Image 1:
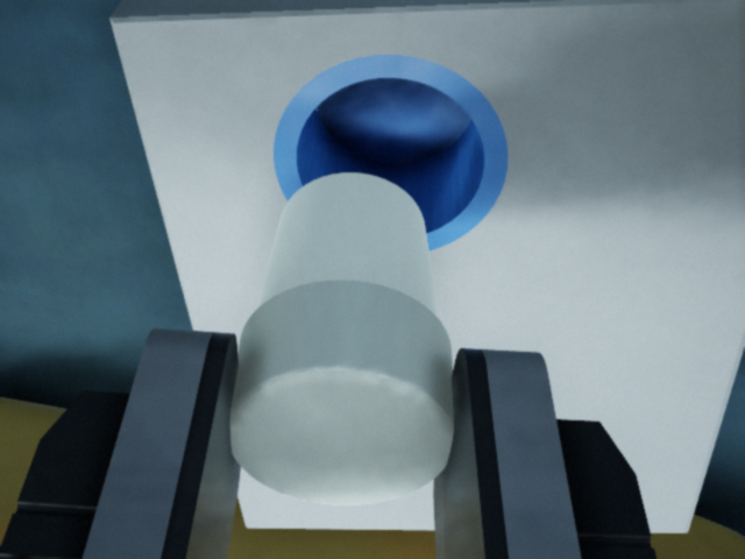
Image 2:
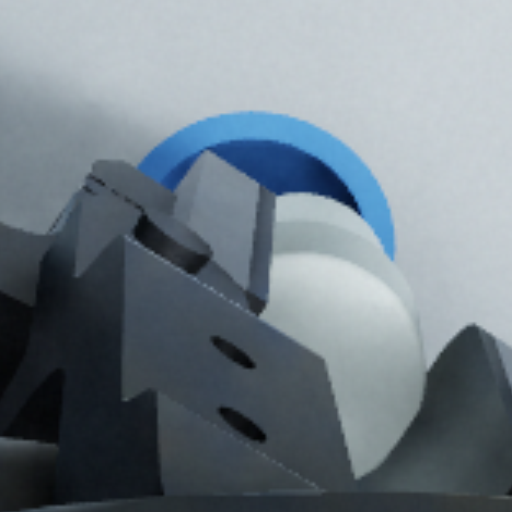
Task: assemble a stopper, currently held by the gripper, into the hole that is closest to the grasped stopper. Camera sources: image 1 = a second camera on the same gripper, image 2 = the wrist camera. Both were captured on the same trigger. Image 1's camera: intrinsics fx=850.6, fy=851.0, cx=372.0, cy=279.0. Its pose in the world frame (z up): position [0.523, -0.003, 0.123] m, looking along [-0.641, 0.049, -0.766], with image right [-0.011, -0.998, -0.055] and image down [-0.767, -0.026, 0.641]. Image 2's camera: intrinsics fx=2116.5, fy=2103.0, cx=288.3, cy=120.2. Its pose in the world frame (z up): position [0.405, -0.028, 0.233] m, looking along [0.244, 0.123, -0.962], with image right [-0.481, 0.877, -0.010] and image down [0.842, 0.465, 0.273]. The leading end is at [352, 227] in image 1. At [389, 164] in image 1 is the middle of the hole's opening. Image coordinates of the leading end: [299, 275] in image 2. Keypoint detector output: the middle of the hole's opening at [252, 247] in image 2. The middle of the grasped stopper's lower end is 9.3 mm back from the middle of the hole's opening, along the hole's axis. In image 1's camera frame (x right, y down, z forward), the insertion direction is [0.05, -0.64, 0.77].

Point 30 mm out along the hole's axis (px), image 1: [377, 337]
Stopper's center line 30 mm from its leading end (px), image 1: [340, 447]
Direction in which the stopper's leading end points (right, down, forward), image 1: [0.02, -0.69, 0.72]
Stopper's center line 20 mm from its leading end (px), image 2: [299, 339]
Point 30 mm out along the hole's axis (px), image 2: [243, 364]
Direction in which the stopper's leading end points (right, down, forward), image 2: [0.01, -0.20, 0.98]
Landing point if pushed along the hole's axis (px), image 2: [300, 243]
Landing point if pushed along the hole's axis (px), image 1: [358, 182]
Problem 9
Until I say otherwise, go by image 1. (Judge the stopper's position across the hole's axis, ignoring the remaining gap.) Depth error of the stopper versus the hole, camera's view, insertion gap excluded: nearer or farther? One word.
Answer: farther
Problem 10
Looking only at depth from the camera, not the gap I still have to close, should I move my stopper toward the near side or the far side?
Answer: Toward the near side.
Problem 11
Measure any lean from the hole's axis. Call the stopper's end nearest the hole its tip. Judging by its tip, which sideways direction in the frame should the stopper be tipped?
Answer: Right
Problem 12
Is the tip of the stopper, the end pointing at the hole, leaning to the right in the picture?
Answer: No
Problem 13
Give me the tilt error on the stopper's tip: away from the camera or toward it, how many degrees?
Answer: Toward the camera, 4°
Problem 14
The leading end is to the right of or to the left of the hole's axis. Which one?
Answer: Left
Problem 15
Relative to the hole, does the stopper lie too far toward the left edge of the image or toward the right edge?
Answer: It lies too far toward the left edge.
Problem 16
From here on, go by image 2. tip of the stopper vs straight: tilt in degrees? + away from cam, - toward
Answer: +4°
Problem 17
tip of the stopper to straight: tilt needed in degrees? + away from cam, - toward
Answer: -4°
